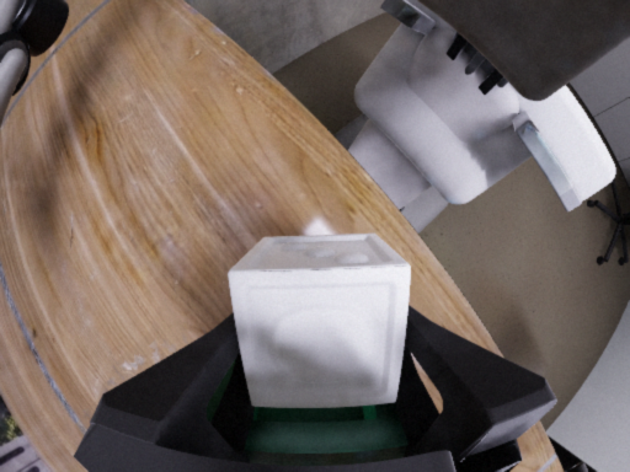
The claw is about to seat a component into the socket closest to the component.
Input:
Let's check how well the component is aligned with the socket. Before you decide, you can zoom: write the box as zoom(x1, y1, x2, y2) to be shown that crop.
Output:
zoom(150, 142, 480, 472)
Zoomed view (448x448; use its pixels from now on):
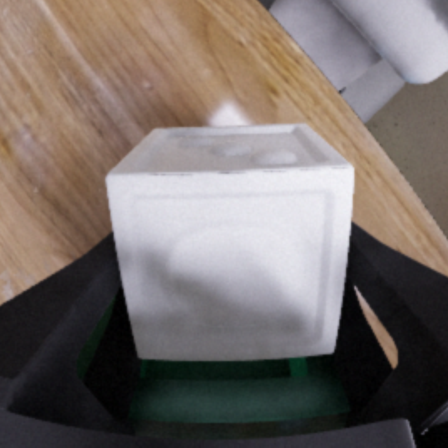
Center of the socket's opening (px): (212, 311)
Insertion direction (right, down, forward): [0.04, 0.95, 0.32]
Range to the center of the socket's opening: 12.7 cm
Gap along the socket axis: 3.8 mm
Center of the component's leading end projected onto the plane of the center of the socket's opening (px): (235, 312)
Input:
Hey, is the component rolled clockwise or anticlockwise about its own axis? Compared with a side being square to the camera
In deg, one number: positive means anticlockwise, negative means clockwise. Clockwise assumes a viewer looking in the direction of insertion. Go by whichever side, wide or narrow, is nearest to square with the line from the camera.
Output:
-1
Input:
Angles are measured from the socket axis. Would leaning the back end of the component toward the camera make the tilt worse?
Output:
No
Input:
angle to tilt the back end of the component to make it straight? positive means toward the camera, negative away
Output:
+8°
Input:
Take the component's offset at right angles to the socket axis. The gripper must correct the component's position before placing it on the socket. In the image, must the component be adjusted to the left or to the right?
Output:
To the left
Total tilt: 8°
